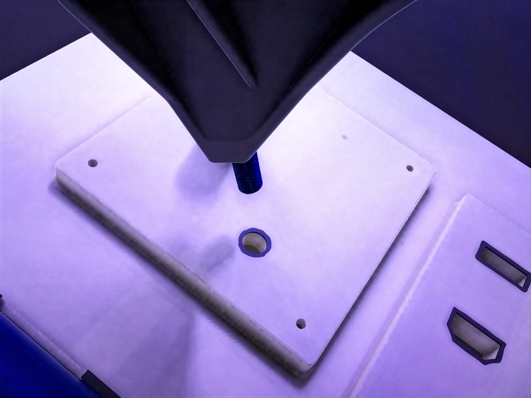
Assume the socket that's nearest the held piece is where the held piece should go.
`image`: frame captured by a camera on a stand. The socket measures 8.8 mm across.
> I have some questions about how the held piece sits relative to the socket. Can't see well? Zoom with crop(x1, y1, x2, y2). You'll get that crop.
crop(170, 150, 310, 290)
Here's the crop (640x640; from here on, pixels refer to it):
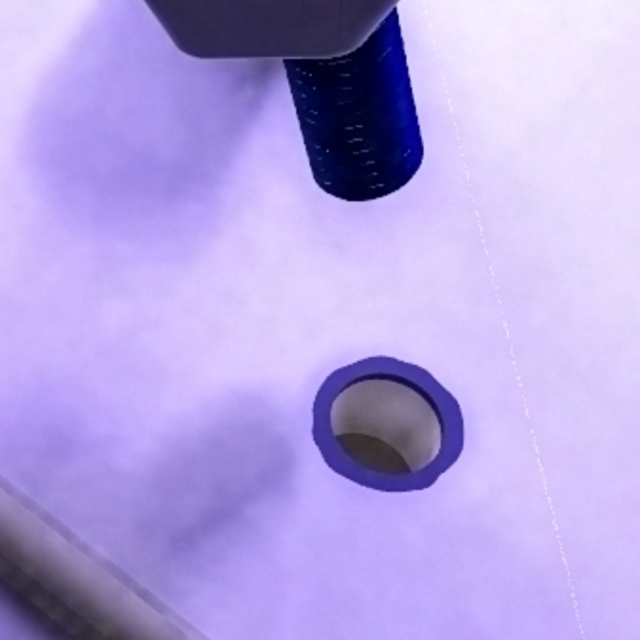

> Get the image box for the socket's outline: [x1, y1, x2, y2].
[330, 373, 443, 474]

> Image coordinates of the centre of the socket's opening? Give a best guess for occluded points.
(387, 423)

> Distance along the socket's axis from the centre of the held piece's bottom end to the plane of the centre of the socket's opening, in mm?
18.9 mm

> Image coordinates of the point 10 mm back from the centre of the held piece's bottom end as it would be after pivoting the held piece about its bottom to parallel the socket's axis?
(401, 74)

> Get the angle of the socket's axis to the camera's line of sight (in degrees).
33

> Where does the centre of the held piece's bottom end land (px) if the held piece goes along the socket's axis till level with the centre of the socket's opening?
(312, 303)

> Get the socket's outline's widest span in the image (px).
117

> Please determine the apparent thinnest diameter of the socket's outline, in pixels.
98

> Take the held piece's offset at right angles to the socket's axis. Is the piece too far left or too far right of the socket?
left

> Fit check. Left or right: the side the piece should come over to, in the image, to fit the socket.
Right

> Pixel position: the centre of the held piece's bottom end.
(368, 160)

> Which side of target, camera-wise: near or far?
Far.

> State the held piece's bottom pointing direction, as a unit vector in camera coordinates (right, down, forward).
[0.12, 0.64, 0.76]

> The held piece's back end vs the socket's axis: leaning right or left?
left

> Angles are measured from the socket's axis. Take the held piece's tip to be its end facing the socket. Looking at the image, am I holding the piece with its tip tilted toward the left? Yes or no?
No

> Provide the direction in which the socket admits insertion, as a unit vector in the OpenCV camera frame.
[-0.25, 0.56, 0.79]

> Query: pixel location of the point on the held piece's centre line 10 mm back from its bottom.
(347, 63)
